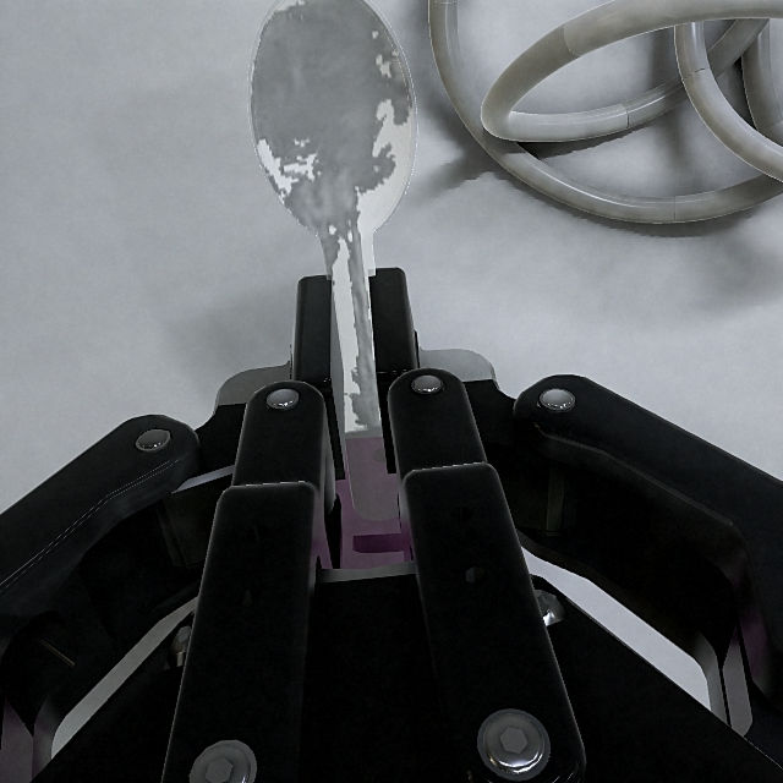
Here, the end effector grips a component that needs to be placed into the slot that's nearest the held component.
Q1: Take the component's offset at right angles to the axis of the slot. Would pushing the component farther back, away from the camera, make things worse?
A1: Yes

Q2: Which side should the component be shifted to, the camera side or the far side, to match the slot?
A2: The camera side, 2.2 mm.

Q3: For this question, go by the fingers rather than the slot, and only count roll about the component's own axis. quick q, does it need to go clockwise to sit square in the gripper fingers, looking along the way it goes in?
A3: no

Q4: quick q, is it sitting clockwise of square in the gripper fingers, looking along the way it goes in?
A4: yes

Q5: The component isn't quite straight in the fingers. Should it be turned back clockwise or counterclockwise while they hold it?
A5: It should be turned back counterclockwise, 3 degrees.
